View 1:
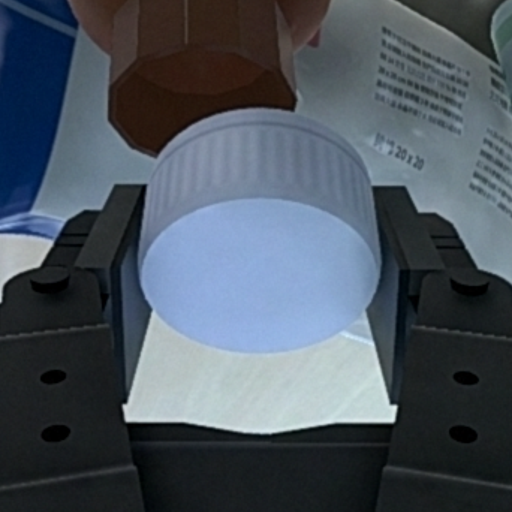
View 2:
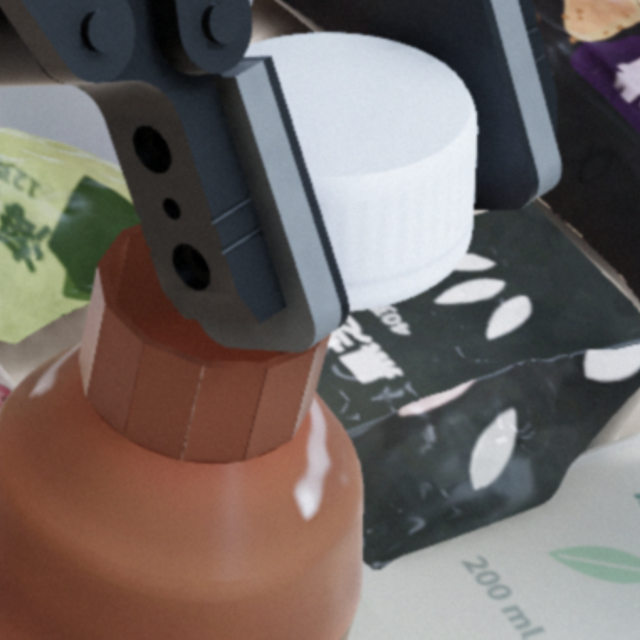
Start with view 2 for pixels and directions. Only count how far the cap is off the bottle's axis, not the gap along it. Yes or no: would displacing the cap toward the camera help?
Yes
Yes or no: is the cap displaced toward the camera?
No
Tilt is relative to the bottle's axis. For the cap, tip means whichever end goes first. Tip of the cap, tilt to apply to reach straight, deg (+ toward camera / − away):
-4°
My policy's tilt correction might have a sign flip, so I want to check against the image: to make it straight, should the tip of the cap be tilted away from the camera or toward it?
The tip should be tilted away from the camera.
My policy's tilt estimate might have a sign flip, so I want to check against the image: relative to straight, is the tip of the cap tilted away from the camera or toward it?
The tip is tilted toward the camera.
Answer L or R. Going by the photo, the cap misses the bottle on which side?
R
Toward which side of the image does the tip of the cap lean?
Right
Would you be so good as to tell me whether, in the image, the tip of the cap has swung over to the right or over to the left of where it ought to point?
It has swung 11° over to the right.
